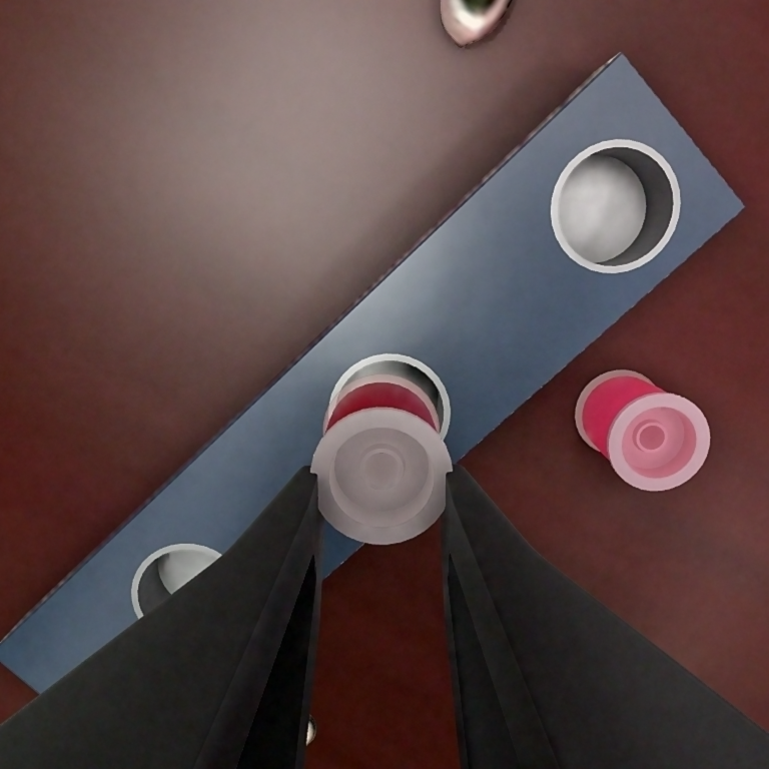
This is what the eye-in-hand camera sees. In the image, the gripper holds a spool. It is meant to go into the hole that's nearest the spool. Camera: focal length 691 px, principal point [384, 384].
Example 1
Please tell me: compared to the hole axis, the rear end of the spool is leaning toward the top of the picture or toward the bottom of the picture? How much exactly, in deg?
0 deg
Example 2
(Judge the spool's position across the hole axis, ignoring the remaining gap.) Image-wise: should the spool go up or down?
Down
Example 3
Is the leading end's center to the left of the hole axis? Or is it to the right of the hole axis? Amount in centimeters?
left, 0.20 cm
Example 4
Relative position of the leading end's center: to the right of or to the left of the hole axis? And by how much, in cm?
left, 0.20 cm
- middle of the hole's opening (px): [389, 413]
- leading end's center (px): [381, 429]
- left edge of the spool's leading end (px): [323, 429]
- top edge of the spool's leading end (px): [381, 372]
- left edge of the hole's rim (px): [334, 414]
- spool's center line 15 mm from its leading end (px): [381, 453]
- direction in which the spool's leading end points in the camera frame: [-0.01, -0.22, 0.98]
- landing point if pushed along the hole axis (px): [381, 399]
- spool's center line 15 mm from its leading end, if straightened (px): [381, 453]
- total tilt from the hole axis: 0 deg
